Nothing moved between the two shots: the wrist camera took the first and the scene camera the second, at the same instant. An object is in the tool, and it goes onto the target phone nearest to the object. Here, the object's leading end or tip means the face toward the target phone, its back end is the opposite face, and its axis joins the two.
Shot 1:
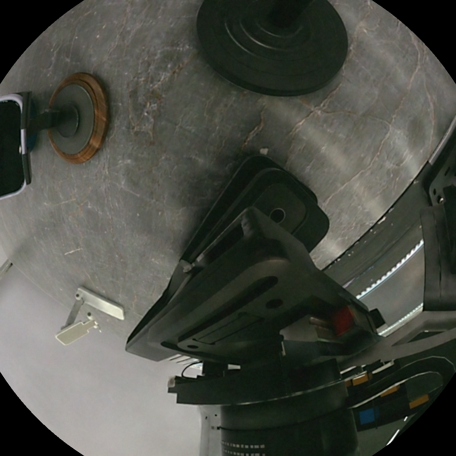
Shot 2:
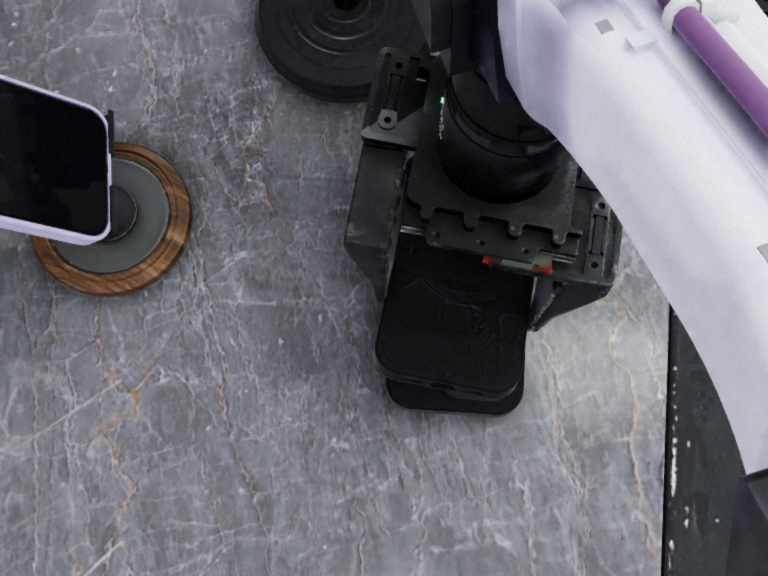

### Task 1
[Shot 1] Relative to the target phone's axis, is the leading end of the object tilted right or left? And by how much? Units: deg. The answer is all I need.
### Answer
10.9° left
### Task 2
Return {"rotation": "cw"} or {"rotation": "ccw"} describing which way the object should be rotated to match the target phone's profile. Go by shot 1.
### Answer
{"rotation": "ccw"}
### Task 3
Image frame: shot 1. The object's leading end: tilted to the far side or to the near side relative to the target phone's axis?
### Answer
far side
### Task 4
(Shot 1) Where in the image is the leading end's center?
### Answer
(239, 264)
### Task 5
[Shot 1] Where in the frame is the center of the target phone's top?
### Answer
(240, 241)
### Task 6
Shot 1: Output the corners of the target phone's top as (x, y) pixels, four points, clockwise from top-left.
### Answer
(255, 151), (323, 203), (230, 292), (175, 268)
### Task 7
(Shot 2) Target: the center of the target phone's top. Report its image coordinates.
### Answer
(460, 277)
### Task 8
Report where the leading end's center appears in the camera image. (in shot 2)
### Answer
(463, 263)
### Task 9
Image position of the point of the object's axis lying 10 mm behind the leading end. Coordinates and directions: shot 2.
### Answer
(466, 254)
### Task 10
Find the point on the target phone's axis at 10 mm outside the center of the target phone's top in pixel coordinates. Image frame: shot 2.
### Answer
(461, 272)
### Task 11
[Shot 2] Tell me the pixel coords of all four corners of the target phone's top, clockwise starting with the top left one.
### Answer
(405, 151), (531, 158), (520, 413), (386, 403)
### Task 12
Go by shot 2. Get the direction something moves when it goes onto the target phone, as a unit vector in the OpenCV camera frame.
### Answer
[0.02, 0.28, 0.96]
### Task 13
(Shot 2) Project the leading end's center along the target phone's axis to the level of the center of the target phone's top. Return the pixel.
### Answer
(460, 278)
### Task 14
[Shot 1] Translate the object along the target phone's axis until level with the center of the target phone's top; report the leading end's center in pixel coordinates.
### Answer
(239, 241)
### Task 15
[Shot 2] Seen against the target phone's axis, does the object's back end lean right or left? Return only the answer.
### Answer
right
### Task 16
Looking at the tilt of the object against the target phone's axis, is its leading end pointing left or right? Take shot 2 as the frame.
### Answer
left
